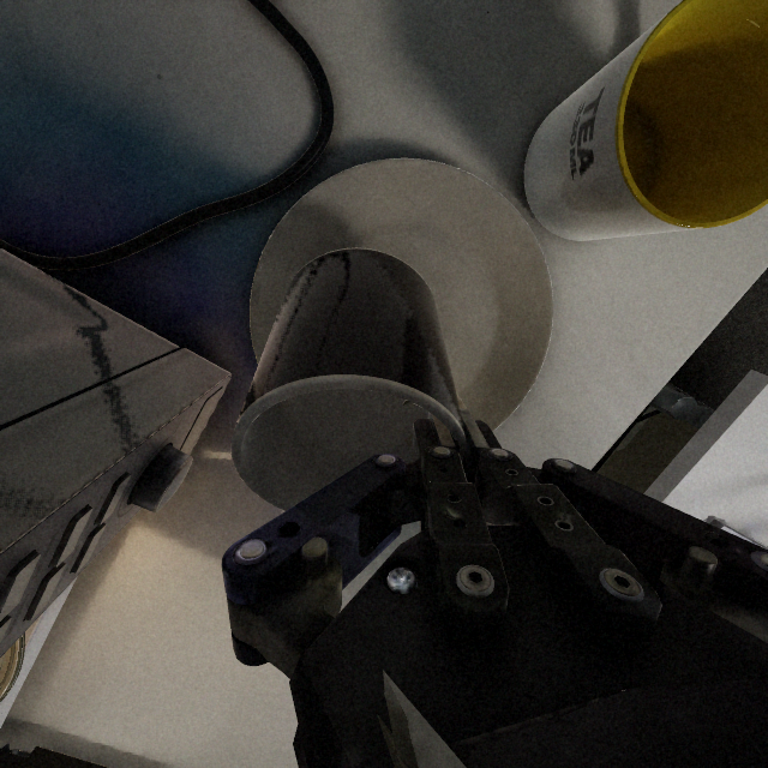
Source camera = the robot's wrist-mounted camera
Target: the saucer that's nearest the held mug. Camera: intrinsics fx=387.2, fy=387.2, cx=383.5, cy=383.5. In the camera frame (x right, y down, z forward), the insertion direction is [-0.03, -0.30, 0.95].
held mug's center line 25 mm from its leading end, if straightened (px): [359, 326]
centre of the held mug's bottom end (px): [360, 319]
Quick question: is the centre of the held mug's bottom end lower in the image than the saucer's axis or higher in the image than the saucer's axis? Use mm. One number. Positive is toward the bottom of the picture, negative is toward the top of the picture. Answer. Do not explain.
-8.6
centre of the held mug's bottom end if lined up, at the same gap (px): [405, 334]
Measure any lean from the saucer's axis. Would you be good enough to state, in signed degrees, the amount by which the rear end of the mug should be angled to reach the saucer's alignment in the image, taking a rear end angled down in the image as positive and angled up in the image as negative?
-25°
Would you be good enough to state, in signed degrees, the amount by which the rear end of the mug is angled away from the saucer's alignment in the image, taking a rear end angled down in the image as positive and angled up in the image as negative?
+25°
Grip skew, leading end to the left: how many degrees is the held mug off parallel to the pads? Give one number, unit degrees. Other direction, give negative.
1
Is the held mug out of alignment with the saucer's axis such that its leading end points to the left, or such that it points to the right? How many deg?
right, 1°
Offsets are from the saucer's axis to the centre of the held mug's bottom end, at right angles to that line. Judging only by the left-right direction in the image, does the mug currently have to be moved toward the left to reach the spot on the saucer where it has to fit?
No
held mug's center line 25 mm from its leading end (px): [359, 345]
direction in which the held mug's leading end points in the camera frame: [-0.01, -0.67, 0.74]
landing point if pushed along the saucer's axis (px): [361, 315]
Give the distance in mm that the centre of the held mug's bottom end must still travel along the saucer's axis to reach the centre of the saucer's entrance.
Can't tell exactly from nearly end-on: about 0 to 26 mm. A side view would settle it.
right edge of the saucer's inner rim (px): [549, 328]
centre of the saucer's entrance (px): [402, 329]
